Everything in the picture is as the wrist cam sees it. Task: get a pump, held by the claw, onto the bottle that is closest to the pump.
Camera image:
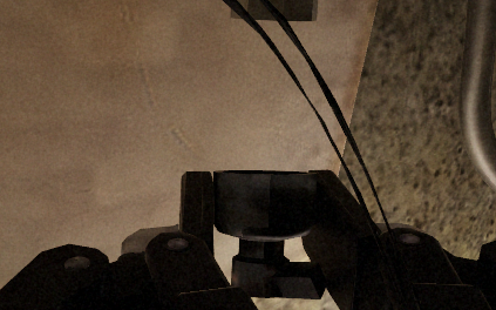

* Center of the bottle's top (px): [273, 19]
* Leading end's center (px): [264, 170]
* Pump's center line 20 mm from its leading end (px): [261, 250]
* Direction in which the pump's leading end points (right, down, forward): [0.04, -1.00, -0.03]
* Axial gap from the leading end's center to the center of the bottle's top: 37.0 mm
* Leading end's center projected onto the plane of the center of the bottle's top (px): [273, 18]
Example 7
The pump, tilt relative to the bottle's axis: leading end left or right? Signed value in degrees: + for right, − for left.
-0.7
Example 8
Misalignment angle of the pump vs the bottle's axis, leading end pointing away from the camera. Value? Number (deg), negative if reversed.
11.2
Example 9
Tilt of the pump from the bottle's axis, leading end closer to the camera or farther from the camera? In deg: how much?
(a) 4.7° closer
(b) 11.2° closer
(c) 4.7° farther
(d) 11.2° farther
d
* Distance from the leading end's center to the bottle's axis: 4.7 mm
